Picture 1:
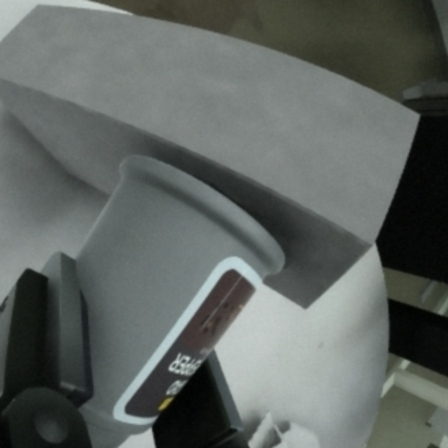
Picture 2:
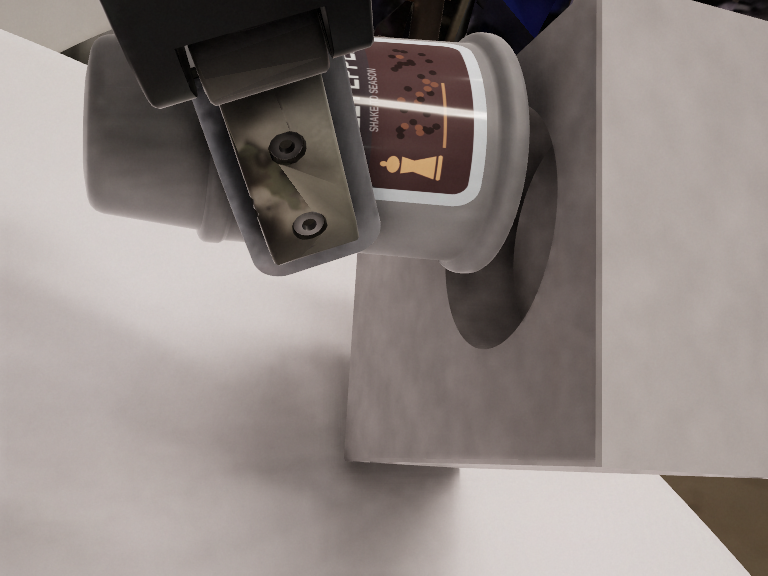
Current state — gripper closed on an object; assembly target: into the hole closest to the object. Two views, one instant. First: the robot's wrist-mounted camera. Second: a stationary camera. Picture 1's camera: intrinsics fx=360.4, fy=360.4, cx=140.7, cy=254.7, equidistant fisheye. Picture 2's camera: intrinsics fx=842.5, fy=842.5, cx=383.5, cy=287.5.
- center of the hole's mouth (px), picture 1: (221, 222)
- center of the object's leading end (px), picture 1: (206, 209)
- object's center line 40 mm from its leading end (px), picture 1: (110, 347)
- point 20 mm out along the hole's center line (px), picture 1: (181, 283)
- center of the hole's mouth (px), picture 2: (494, 227)
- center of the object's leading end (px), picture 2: (478, 155)
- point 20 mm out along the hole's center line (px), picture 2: (393, 211)
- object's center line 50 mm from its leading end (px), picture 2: (211, 135)
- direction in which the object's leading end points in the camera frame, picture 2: [0.96, 0.03, 0.29]
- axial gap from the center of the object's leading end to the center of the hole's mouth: 3 mm
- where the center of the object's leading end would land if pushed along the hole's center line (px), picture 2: (493, 158)
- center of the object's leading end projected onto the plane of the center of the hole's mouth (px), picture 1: (212, 198)
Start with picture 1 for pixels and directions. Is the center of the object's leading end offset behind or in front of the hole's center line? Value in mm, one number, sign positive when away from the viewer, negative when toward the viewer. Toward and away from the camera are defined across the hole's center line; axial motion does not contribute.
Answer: -13
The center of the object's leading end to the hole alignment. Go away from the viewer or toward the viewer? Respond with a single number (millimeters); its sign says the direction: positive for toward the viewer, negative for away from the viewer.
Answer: -13
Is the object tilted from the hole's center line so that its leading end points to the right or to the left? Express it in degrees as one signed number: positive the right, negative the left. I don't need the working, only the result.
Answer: 1
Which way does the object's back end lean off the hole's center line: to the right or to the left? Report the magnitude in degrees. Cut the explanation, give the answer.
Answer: left, 1 degree
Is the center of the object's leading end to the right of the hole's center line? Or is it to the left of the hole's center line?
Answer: left
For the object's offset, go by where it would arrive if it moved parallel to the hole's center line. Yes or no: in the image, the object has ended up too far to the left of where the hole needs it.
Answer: Yes
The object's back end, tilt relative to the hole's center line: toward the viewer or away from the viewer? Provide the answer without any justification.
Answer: away
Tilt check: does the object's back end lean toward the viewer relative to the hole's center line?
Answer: no
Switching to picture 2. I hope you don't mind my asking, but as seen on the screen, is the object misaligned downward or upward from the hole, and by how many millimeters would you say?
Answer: Upward, 13 mm
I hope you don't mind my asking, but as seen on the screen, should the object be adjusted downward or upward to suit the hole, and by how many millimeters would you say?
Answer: Downward, 13 mm
